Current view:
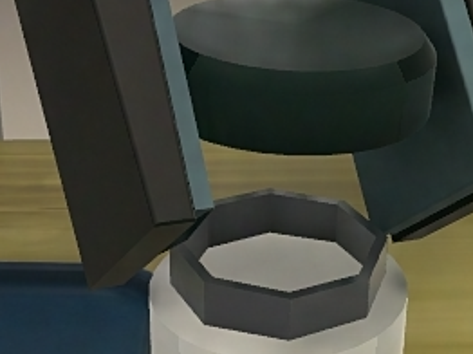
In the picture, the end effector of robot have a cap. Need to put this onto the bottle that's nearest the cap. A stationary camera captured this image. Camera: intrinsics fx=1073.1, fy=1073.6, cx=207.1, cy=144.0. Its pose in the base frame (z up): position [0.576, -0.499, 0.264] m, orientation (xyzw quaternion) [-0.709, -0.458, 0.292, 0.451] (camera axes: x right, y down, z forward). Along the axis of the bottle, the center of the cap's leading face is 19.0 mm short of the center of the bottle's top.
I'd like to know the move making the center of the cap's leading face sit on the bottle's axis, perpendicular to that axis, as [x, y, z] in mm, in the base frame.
[-1.9, 0.2, 0.0]
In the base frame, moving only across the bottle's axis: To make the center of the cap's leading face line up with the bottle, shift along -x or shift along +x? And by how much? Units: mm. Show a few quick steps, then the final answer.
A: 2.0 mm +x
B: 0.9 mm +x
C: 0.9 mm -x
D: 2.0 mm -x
Move right ≈ -0.8 mm, along [0.48, 0.88, 0.00]
Move to the far side ≈ 1.8 mm, along [-0.88, 0.48, 0.00]
x: -0.8 × 0.48 + 1.8 × -0.88 = -2.0 mm
Answer: D
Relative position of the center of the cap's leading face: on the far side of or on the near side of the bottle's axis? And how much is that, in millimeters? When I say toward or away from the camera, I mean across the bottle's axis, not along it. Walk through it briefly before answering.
Lower end at (289, 102), bottle at (278, 238)
Gap along the axis ≈ 19.0 mm
Pushed straight on, it lands at (284, 246)
Its miss has a component of 7.3 px to the near side
Scale that way ≈ 4.1 px/mm
Offset = 7.3 / 4.1 = 1.8 mm
Answer: Near side, 1.8 mm
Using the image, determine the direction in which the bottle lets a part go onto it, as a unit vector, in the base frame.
[0.00, 0.00, -1.00]
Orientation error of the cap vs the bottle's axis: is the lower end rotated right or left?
Left
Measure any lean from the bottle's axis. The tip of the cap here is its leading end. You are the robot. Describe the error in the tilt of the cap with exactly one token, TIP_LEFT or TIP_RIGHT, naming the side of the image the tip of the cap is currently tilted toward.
TIP_LEFT
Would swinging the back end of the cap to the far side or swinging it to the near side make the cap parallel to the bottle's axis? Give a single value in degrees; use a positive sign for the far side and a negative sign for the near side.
-1
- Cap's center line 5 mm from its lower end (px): (293, 61)
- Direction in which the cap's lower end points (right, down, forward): [-0.06, 0.91, 0.41]
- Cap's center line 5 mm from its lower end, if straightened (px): (291, 61)
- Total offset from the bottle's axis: 1.9 mm
